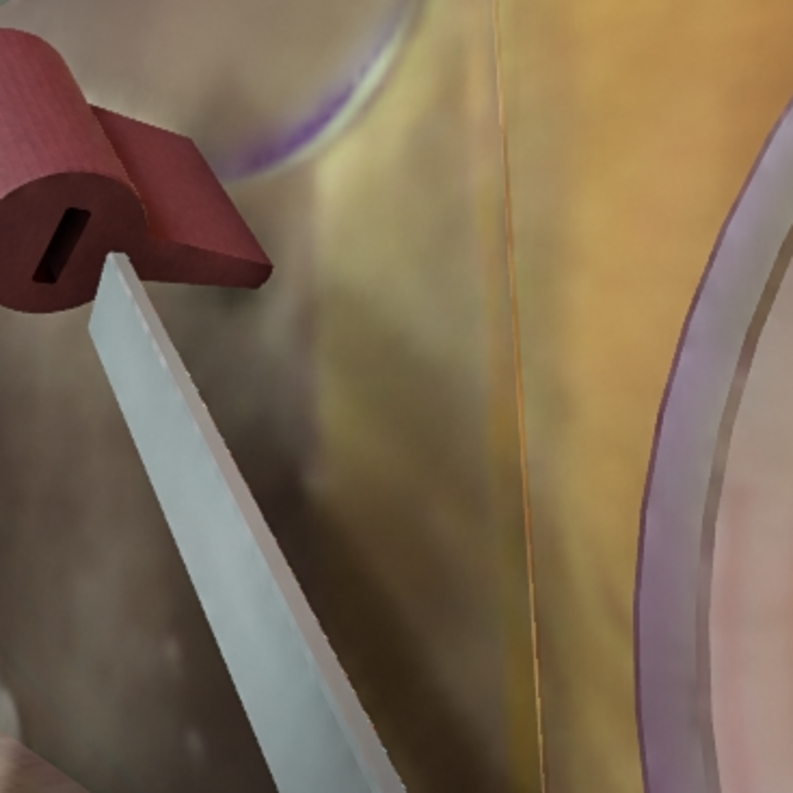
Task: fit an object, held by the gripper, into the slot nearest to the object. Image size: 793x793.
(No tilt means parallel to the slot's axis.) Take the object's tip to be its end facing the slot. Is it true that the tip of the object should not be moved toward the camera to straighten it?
No

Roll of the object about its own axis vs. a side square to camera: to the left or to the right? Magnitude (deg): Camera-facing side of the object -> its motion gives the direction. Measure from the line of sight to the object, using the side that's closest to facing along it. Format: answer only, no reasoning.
34 degrees right

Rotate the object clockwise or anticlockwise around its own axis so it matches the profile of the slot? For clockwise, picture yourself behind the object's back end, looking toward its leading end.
clockwise

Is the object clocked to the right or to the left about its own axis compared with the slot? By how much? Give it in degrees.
9 degrees left

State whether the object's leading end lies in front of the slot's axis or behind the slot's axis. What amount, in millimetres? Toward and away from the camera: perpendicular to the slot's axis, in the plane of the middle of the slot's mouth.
0.1 mm in front

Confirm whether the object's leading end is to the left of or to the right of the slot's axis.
right

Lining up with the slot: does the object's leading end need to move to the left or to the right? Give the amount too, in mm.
2.9 mm left
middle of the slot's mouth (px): (61, 246)
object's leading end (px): (106, 291)
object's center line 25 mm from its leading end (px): (164, 417)
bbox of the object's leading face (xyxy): [86, 250, 127, 330]
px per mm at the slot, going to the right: 7.6
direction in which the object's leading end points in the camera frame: [-0.34, -0.57, 0.75]
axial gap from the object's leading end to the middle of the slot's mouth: 10.6 mm
